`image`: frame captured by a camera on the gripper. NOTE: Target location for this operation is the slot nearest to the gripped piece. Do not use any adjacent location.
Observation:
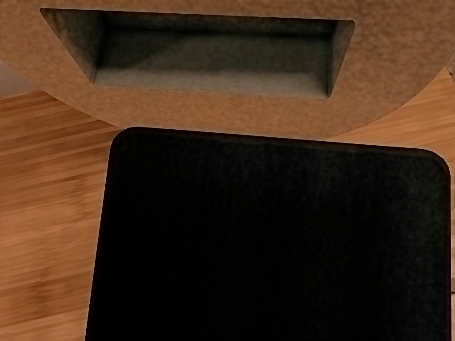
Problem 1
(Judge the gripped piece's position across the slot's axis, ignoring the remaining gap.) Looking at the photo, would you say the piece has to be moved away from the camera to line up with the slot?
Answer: No

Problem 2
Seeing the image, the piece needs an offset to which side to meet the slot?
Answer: The left

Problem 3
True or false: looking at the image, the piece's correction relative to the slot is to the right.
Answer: False

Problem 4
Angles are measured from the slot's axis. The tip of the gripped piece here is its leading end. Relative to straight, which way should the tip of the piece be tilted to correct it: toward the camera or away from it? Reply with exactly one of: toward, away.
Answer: away

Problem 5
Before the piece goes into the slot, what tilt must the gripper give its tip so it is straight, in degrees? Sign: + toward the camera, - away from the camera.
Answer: -10.0°

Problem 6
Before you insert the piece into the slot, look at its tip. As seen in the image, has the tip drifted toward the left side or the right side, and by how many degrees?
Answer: The left side, 1.5 degrees

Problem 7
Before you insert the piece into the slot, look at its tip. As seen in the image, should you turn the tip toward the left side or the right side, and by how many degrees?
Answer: The right side, 1.5 degrees
